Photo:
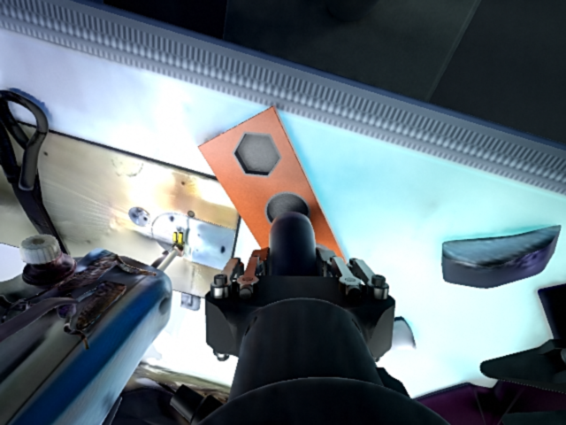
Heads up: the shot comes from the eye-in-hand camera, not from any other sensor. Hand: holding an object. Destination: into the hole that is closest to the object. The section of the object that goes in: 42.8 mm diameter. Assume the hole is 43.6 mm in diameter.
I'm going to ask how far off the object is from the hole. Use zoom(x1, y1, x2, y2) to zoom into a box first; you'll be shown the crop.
zoom(230, 160, 350, 280)
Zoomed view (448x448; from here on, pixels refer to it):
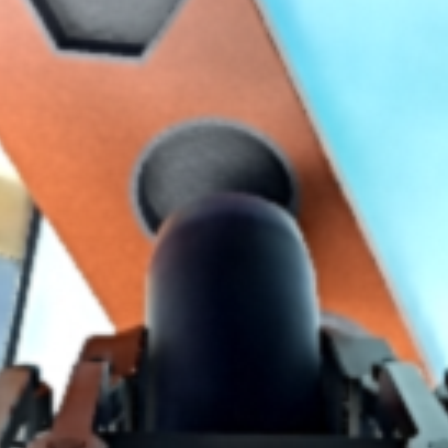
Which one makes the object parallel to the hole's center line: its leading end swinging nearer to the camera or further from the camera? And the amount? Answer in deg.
Further, 9°
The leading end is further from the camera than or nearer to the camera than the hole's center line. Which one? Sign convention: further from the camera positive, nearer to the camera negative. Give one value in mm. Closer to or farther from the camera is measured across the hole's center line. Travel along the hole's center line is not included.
+8.6
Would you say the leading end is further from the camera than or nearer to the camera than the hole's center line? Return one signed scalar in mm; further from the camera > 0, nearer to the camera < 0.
+8.6
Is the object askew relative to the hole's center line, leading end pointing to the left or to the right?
Left
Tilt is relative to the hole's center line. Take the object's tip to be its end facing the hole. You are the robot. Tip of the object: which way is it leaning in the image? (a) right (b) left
b
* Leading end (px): (228,248)
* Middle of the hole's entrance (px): (214,197)
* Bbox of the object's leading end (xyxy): [155, 189, 302, 301]
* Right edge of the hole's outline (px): (291,211)
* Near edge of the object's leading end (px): (241,190)
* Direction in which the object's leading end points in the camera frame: [0.00, -0.61, 0.79]
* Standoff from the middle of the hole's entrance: 11.3 mm
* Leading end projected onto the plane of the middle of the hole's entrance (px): (232,227)
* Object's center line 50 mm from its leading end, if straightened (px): (209,364)
